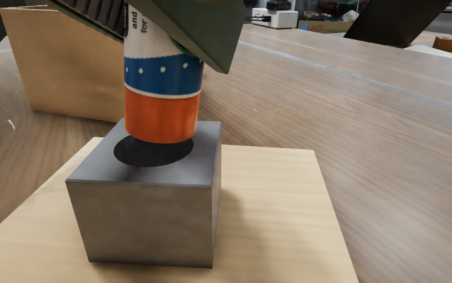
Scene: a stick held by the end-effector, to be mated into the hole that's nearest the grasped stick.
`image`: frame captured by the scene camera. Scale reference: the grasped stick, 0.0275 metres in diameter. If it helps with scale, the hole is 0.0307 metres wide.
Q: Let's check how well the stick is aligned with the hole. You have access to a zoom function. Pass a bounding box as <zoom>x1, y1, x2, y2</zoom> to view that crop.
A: <zoom>60, 0, 270, 210</zoom>
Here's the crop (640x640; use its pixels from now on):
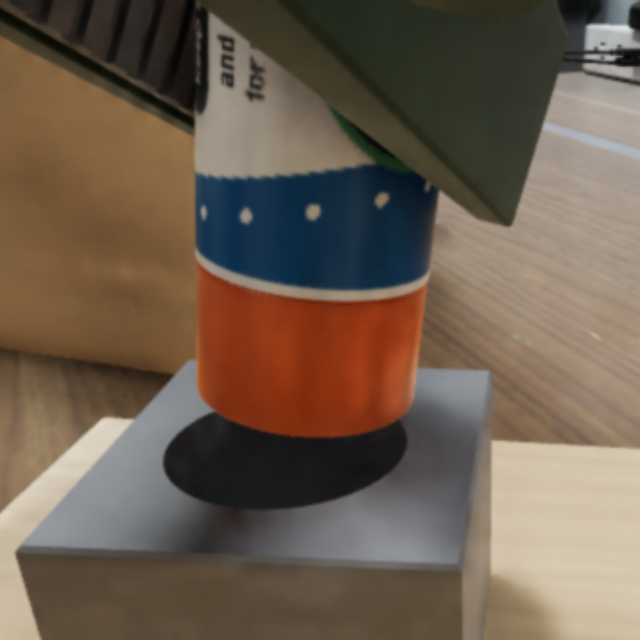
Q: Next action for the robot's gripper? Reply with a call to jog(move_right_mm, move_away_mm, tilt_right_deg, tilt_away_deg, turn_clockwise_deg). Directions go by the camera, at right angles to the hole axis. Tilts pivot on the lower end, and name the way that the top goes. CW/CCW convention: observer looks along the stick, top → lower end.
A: jog(-3.2, -2.7, -8, 1, 0)
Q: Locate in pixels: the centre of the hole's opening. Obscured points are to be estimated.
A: [288, 444]
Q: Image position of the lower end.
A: [308, 388]
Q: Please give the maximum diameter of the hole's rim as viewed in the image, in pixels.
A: 245 px
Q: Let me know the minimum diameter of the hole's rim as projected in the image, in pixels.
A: 113 px
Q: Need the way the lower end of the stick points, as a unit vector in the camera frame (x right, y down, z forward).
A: [-0.15, 0.88, 0.44]
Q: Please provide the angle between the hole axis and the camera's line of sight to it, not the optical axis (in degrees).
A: 61.7°
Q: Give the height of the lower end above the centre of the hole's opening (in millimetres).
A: 6 mm
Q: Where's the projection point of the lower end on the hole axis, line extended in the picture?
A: [283, 400]
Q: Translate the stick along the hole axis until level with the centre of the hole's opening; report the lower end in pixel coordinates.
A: [312, 432]
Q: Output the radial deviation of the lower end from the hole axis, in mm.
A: 4 mm
